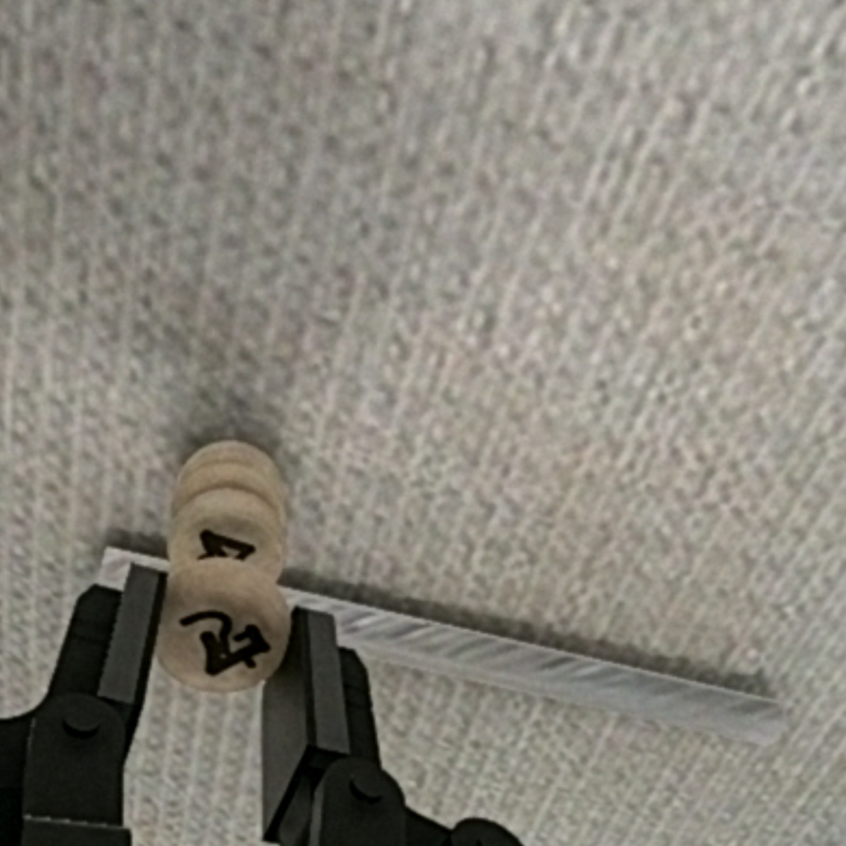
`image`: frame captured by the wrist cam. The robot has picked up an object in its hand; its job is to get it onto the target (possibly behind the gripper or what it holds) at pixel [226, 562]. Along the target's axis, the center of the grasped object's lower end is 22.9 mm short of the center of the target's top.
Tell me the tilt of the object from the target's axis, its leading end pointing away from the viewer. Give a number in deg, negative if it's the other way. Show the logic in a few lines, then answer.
If it were straight, the object would be seen about 37° from end-on
It's seen about 36° from end-on
Its tail end leans 37 - 36 = 1° toward the viewer, so its leading end points away from the viewer
Final answer: 1
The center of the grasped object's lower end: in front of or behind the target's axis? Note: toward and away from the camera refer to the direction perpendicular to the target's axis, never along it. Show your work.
Leading end at x=221, y=607, target at x=226, y=562
Gap along the axis ≈ 22.9 mm
Pushed straight on, it lands at x=227, y=539
Its miss has a component of 22.7 px toward the viewer
Scale that way ≈ 4.04 px/mm
Offset = 22.7 / 4.04 = 5.6 mm
Final answer: In front
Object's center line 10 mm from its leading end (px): x=218, y=641
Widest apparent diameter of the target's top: 113 px
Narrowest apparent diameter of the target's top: 92 px
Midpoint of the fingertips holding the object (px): x=216, y=651
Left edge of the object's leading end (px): x=157, y=602
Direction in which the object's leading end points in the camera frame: [0.01, -0.57, 0.82]
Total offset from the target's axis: 5.6 mm
